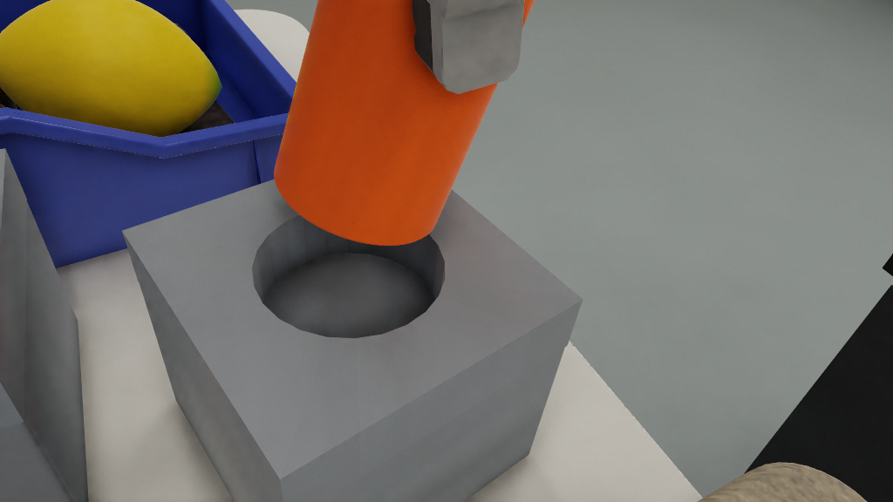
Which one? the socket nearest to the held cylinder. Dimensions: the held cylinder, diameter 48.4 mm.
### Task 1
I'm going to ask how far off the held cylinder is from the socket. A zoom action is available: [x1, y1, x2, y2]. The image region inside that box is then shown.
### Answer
[110, 10, 560, 460]
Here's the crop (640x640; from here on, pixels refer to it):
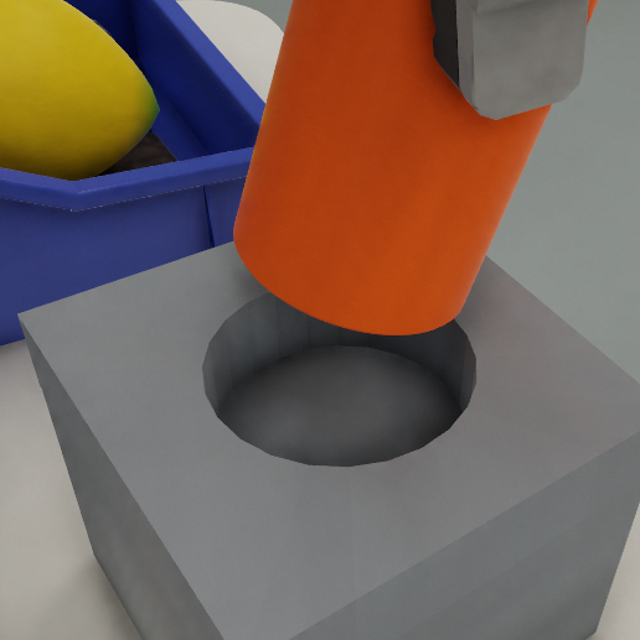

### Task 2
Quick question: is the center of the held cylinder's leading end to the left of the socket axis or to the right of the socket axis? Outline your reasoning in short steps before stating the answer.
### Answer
Bottom at [352, 261], socket at [342, 362]
Gap along the axis ≈ 9.7 mm
Pushed straight in, it lands at [352, 297]
Its miss has a component of 10.1 px to the right
Scale that way ≈ 4.99 px/mm
Offset = 10.1 / 4.99 = 2.0 mm
Answer: Right

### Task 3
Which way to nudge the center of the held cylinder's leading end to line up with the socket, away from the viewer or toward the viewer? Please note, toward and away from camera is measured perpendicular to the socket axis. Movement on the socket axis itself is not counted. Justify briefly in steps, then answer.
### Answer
Bottom at [352, 261], socket at [342, 362]
Gap along the axis ≈ 9.7 mm
Pushed straight in, it lands at [352, 297]
Its miss has a component of 64.3 px away from the viewer
Scale that way ≈ 3.29 px/mm
Offset = 64.3 / 3.29 = 19.5 mm
Answer: Toward

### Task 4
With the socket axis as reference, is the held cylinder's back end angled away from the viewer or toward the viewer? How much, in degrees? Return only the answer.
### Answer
Away, 5°

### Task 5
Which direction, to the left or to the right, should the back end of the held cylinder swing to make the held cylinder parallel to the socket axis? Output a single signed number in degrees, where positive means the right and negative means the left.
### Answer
-16

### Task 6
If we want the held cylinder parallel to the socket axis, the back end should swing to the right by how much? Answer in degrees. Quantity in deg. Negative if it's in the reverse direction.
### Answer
-16

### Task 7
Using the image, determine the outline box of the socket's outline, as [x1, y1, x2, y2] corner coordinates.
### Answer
[202, 277, 476, 466]

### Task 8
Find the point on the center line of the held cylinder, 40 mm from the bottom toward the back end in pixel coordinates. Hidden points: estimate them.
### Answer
[415, 81]

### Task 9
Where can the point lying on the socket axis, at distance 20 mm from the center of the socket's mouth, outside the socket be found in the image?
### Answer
[342, 282]

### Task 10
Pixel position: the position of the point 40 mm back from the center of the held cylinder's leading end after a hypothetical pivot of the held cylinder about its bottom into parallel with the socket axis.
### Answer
[353, 79]

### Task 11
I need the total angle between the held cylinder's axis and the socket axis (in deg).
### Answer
17°
